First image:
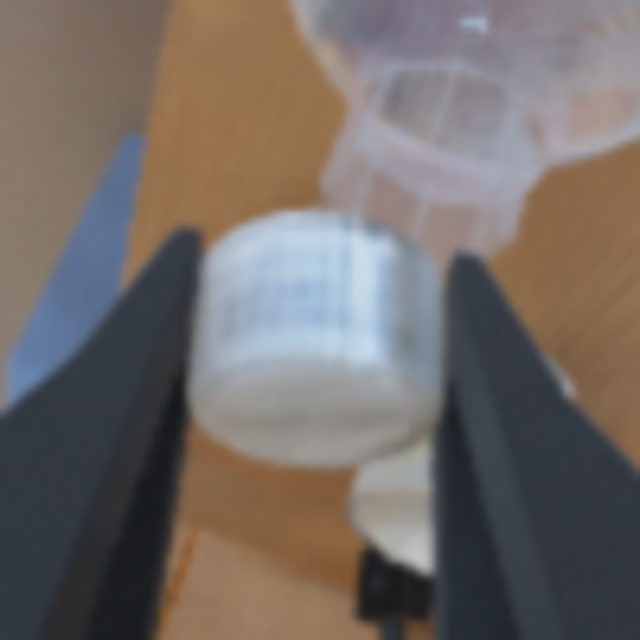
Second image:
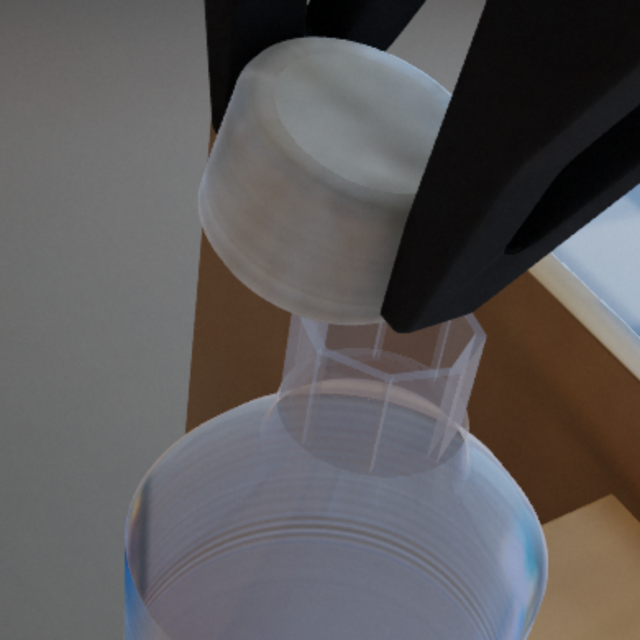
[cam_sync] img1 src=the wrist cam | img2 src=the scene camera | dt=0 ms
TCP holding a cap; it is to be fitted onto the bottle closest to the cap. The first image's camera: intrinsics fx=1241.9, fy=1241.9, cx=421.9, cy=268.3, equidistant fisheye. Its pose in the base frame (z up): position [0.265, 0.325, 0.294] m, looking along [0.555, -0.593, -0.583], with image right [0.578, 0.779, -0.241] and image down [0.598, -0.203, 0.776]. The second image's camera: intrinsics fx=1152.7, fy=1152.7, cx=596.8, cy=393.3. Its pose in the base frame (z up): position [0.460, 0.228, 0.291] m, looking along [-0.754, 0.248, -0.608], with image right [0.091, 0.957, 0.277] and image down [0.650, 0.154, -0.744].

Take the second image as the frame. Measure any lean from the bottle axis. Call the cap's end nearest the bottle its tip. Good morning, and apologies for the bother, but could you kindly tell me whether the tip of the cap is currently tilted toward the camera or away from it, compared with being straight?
Away

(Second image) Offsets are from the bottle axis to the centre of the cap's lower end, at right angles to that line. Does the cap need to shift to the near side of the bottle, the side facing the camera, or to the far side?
near

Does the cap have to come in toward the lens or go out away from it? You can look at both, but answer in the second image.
in

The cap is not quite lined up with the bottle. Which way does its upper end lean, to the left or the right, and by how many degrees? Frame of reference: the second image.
To the right, 11°

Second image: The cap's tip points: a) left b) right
a

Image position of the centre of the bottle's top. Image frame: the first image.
(415, 214)

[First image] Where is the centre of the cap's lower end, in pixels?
(320, 275)

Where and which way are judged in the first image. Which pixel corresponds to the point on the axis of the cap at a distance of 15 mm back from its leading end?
(316, 385)

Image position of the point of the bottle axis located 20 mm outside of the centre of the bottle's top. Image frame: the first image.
(370, 350)

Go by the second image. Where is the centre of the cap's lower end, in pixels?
(320, 239)

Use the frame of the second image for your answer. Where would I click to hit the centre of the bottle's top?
(391, 320)

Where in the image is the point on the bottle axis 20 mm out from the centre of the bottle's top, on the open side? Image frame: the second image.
(421, 183)

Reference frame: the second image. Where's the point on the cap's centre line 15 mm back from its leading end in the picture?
(360, 149)

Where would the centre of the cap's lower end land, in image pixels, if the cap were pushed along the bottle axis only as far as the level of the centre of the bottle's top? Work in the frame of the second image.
(311, 295)

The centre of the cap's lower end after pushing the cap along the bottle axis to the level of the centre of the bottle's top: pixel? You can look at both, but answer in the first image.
(340, 221)
